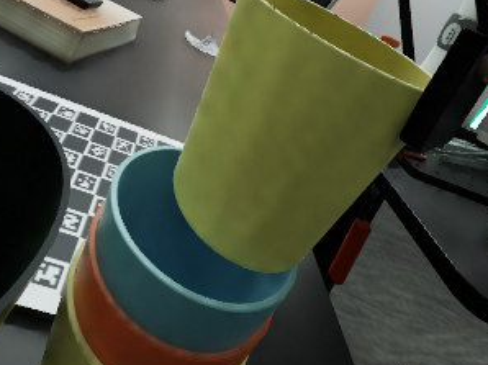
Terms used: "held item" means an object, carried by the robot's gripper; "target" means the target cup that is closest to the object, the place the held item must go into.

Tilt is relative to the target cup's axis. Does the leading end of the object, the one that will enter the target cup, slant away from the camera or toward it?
away
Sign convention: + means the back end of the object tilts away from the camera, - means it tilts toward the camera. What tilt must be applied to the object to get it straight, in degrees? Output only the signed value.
+2.4
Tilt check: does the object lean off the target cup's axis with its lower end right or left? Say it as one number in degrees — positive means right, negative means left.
-2.2
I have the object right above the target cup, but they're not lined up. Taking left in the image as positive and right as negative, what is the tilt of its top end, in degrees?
-2.2°
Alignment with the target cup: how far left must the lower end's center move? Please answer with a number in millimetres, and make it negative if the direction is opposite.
9.6
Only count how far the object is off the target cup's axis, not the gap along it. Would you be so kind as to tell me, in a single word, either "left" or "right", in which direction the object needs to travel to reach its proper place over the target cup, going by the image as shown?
left
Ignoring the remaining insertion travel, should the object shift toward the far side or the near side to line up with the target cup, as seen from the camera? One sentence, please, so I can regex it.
It should shift toward the near side.
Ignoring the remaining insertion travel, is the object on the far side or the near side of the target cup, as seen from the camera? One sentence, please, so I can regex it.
It is on the far side.
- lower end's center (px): (238, 205)
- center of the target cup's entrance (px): (207, 211)
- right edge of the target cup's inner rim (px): (292, 267)
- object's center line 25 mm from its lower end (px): (268, 154)
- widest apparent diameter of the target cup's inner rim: 197 px
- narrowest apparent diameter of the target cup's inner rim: 124 px
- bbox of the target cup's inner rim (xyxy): [117, 149, 292, 303]
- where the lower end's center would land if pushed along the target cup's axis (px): (231, 219)
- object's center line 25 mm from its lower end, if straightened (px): (267, 151)
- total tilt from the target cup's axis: 3.2°
